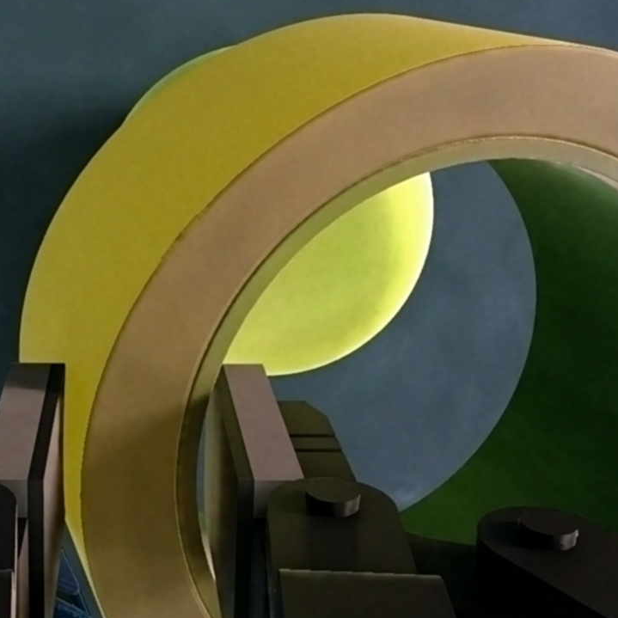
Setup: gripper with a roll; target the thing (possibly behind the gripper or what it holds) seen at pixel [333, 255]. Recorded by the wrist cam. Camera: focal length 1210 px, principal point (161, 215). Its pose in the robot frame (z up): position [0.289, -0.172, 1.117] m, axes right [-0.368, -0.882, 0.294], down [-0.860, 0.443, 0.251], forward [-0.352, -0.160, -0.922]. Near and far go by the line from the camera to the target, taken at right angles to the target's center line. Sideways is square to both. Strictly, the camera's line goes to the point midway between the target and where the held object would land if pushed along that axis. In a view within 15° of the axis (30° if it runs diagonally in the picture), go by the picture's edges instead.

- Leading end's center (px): (332, 325)
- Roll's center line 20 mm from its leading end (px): (383, 367)
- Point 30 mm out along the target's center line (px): (418, 311)
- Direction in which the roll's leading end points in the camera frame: [-0.25, -0.23, 0.94]
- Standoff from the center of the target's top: 9.9 mm
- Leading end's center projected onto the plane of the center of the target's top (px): (308, 306)
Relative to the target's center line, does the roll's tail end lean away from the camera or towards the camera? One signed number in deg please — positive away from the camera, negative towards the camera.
-3
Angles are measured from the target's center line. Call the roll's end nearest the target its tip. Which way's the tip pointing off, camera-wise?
Away from the camera.
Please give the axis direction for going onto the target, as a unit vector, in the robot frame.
[0.00, 0.00, -1.00]
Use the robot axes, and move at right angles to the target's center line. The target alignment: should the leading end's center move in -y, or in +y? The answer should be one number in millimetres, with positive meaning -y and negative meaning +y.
+7.4
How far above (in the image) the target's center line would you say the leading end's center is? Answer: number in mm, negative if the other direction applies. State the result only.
-9.7
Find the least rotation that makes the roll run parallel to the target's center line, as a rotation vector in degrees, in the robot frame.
[2, -2, 0]
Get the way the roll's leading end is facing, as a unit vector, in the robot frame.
[-0.04, -0.03, -1.00]
